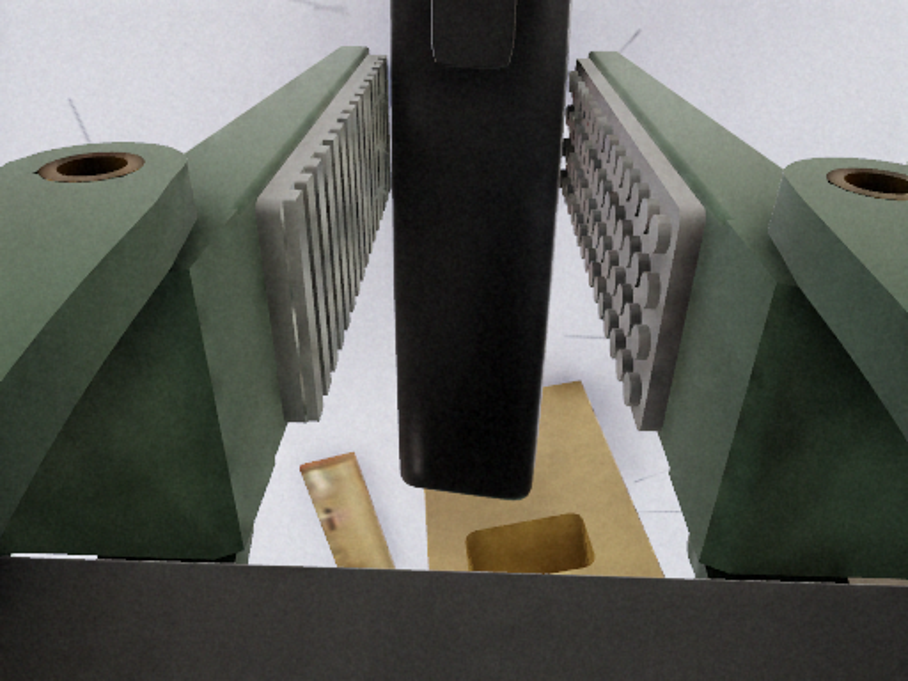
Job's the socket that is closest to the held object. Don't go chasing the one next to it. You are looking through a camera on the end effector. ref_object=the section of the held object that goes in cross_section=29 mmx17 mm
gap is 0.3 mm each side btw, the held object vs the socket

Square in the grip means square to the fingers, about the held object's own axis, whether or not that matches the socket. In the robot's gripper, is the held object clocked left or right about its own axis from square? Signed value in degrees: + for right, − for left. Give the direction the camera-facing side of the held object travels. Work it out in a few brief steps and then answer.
Across its leading end, its midline runs from (407, 462) to (532, 479)
Square in the fingers, that would run from (405, 469) to (532, 472)
So it's rolled about 9° left
Answer: -9
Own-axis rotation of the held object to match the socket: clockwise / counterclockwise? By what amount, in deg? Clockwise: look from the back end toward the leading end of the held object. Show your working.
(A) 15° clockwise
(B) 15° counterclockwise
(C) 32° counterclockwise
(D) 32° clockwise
Across its leading end, its midline runs from (407, 462) to (532, 479)
Matched to the socket, that would run from (405, 473) to (531, 468)
So it's rolled about 15° clockwise
Answer: B
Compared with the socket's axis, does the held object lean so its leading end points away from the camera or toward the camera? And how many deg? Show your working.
If it were straight, the held object would be seen about 50° from end-on
It's seen about 48° from end-on
Its back end leans 50 - 48 = 2° toward the camera, so its leading end points away from the camera
Answer: 2° away
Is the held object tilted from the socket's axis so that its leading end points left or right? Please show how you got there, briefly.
Leading end at (468, 471)
50 mm back along its center line: (474, 268)
If it were straight, that would be at (425, 269)
The difference has a component of 49.1 px right
At about 5.32 px/mm, that's 49.1 / 5.32 = 9.2 mm
Its back end leans asin(9.2 / 50) = 11° that way, so its leading end points left
Answer: Left
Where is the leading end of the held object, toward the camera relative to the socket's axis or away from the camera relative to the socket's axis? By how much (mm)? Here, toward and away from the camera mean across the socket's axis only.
1.6 mm away
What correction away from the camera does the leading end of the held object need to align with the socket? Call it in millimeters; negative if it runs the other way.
-1.6
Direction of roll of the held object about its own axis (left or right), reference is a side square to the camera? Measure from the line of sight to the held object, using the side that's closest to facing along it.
Left
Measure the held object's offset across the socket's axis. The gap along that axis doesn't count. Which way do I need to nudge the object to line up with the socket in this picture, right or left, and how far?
Right, 10.0 mm
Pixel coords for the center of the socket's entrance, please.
(528, 548)
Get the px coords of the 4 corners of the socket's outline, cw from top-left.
(464, 532), (580, 510), (598, 565), (470, 588)
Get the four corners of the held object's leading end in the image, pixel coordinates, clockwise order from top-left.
(415, 439), (535, 455), (528, 506), (398, 488)
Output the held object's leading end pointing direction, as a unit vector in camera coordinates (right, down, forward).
[-0.01, 0.85, 0.52]
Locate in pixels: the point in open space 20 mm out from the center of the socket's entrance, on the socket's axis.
(517, 485)
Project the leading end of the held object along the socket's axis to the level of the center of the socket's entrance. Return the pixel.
(486, 551)
